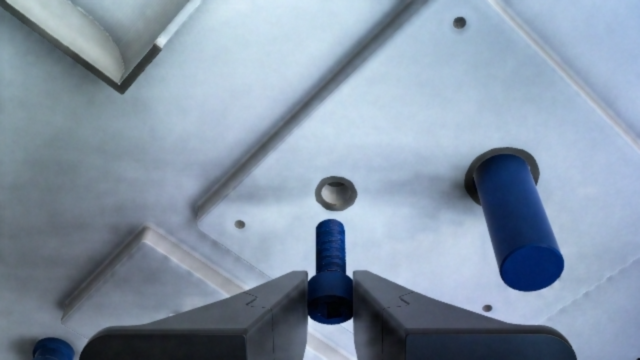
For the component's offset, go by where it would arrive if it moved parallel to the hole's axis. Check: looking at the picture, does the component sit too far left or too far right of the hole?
Too far left
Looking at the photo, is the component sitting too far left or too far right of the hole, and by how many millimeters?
Too far left, 1.6 mm
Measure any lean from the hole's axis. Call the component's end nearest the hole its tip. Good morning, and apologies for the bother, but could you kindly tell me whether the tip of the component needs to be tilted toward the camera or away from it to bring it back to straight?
Away
